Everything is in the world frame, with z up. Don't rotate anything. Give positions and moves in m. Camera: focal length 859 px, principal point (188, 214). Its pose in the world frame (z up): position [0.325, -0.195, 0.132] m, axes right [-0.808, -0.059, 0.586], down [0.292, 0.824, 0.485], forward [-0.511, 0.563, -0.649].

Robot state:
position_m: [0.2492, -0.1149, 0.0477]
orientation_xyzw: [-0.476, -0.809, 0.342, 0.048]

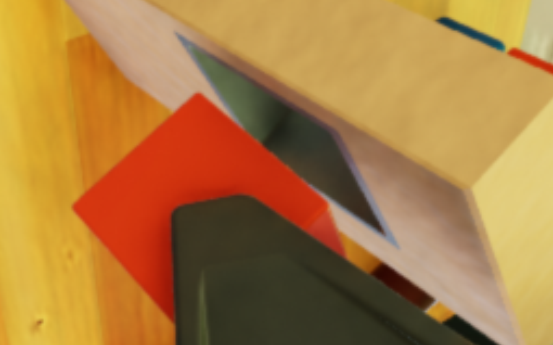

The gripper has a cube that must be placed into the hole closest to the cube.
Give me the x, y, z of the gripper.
[0.2492, -0.1149, 0.0477]

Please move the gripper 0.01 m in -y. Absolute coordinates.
[0.2492, -0.1249, 0.0477]
